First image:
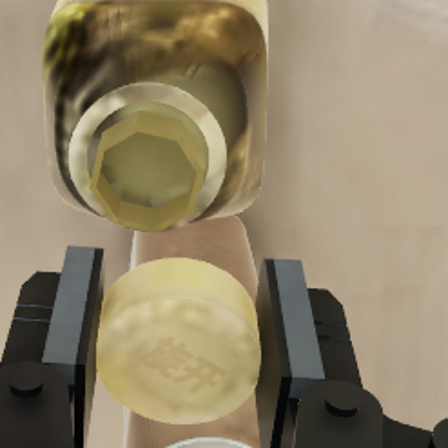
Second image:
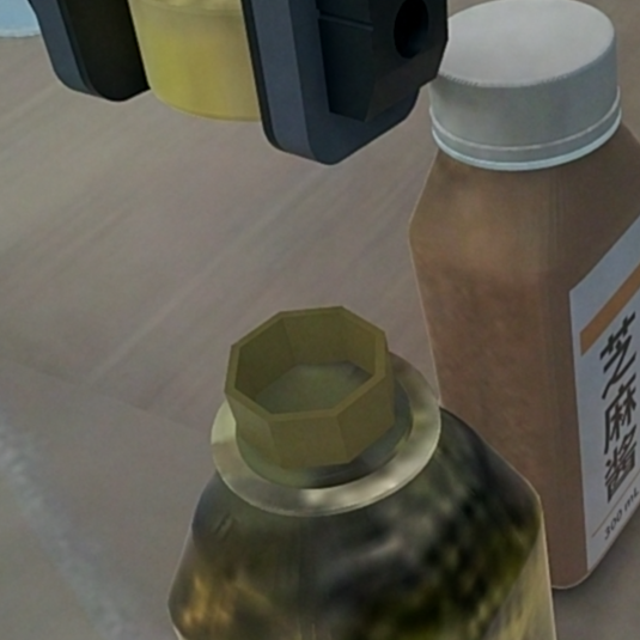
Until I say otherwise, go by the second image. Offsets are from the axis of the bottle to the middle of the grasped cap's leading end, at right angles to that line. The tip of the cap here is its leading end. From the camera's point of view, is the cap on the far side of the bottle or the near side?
The far side

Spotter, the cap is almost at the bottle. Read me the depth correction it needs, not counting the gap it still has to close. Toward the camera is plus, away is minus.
+16 mm

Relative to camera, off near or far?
Far

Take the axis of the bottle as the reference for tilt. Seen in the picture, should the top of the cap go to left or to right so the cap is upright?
left

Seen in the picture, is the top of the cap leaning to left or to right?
right

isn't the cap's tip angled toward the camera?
yes

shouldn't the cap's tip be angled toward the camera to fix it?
no

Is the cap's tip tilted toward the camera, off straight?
Yes.

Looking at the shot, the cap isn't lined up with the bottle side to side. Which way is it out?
Right
